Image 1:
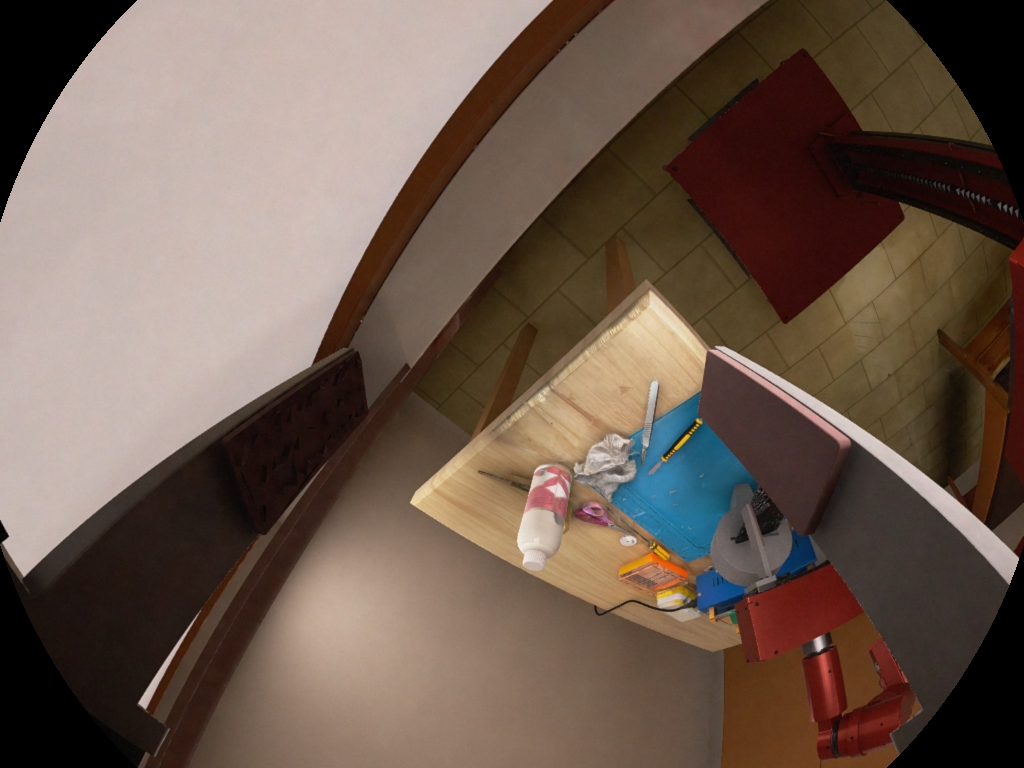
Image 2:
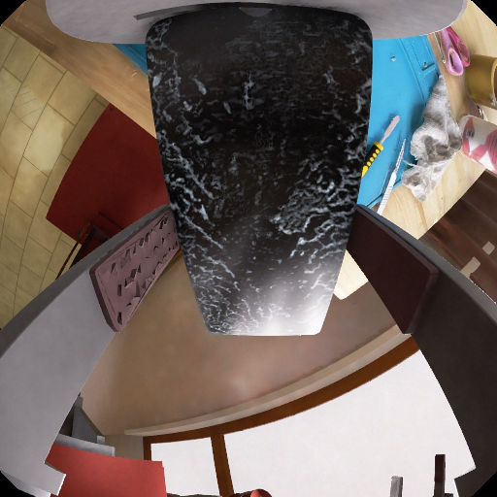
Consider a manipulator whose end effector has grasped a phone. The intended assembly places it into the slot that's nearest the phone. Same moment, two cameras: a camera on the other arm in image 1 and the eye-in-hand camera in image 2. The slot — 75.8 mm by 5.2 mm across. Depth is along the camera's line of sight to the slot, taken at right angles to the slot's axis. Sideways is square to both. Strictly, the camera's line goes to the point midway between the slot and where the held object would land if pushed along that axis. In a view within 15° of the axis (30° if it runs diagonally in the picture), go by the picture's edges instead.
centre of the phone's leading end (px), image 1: (755, 537)
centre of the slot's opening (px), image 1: (755, 536)
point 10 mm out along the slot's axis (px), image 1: (756, 532)
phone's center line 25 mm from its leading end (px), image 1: (760, 527)
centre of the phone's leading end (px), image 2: (257, 5)
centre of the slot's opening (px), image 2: (257, 5)
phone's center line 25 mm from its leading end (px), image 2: (260, 75)
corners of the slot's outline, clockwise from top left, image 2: (132, 16), (364, 22), (356, 24), (137, 20)
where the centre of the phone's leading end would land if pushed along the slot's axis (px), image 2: (256, 3)
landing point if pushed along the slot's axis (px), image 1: (755, 537)

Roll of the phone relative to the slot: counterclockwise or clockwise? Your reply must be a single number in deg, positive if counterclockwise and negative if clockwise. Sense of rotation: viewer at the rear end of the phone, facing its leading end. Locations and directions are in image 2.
13

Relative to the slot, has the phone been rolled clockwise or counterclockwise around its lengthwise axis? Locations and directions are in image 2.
counterclockwise

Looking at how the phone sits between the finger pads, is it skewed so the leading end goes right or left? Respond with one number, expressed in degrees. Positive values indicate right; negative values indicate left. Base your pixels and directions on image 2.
-1

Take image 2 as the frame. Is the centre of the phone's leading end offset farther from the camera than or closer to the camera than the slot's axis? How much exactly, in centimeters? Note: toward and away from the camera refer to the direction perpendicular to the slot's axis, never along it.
0.20 cm closer

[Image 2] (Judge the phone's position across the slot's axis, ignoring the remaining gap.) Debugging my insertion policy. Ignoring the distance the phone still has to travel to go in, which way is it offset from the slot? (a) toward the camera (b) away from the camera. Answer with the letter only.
a

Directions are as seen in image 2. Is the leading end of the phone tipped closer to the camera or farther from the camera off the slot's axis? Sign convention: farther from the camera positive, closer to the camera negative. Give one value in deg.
1

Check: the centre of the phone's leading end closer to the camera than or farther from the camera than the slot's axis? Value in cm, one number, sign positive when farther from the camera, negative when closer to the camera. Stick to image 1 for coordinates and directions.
-0.12

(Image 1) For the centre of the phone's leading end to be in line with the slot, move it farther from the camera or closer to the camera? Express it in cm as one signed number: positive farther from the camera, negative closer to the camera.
0.12
